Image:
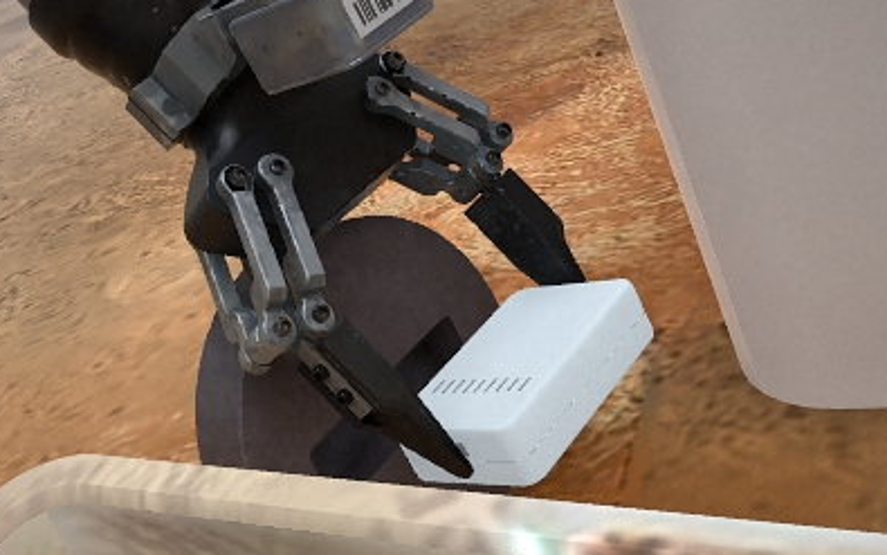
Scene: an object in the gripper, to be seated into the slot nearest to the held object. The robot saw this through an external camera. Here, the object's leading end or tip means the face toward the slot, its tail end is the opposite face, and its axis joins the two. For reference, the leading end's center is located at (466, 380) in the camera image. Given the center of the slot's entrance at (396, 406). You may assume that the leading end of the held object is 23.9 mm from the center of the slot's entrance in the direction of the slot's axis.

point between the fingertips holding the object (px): (550, 406)
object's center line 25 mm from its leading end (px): (523, 378)
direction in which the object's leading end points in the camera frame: [-0.71, 0.07, 0.70]
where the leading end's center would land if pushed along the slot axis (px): (417, 382)
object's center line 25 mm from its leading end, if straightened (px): (523, 377)
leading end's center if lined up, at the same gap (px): (446, 405)

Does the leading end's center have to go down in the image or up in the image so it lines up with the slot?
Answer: down

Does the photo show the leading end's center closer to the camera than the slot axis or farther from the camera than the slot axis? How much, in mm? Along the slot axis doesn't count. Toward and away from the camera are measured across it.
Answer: 10.3 mm farther

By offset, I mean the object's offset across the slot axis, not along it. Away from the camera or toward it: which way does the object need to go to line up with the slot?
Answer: toward

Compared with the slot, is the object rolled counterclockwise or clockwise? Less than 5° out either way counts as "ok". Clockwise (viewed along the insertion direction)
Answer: ok

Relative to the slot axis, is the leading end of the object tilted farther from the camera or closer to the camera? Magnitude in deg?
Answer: 0°

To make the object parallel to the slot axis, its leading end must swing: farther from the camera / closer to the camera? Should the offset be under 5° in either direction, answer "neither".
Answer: neither
